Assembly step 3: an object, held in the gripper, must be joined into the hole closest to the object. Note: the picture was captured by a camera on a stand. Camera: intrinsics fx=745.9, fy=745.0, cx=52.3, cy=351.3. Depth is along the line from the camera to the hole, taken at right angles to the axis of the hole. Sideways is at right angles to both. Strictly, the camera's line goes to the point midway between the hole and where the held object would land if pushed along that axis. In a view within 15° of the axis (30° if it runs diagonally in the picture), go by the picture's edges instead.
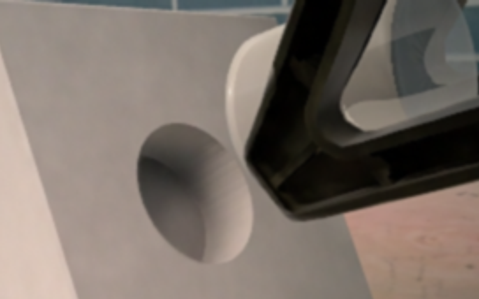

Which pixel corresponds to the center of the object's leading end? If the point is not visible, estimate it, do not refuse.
[277, 116]

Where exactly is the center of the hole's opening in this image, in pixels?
[197, 192]

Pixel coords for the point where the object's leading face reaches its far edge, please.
[317, 92]

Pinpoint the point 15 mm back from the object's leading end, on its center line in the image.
[364, 89]

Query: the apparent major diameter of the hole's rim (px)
151

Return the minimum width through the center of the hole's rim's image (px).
103

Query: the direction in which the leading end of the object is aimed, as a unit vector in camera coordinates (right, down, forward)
[-0.60, 0.01, 0.80]

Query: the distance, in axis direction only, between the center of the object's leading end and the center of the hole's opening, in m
0.0243

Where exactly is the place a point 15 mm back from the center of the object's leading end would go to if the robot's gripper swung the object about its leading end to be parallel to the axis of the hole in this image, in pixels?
[356, 65]

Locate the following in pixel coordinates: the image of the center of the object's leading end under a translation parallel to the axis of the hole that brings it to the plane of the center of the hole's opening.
[179, 180]

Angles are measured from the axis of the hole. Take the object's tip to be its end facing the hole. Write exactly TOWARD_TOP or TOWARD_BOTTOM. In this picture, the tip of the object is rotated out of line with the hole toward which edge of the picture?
TOWARD_TOP

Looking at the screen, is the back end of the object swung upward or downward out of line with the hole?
downward

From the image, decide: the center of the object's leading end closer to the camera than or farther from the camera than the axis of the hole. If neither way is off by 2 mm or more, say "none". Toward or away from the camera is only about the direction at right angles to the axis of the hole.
closer
